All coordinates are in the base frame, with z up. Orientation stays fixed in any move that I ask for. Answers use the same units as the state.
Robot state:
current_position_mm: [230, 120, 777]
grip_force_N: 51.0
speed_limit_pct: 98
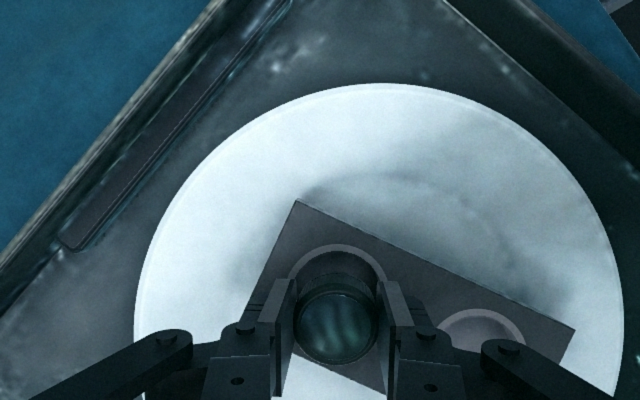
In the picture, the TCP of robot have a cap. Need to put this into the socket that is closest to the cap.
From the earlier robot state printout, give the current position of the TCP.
[230, 120, 777]
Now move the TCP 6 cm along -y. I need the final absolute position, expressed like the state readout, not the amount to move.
[230, 60, 777]
